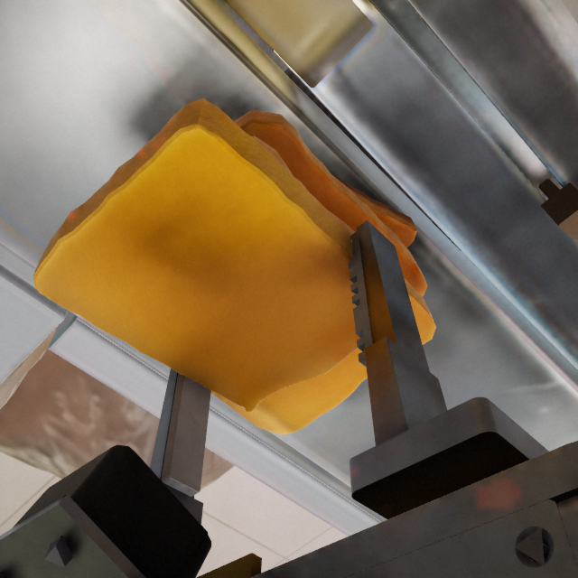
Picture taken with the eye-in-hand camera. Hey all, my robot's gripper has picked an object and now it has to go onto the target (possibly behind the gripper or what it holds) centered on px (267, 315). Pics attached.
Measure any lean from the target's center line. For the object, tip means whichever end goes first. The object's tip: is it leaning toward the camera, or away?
toward
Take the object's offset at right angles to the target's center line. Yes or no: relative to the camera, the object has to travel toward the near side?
No
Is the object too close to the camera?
Yes.
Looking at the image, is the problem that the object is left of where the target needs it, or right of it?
It's left of it.
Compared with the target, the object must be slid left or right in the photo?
Right
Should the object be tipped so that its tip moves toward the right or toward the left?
Its tip should move toward the left.
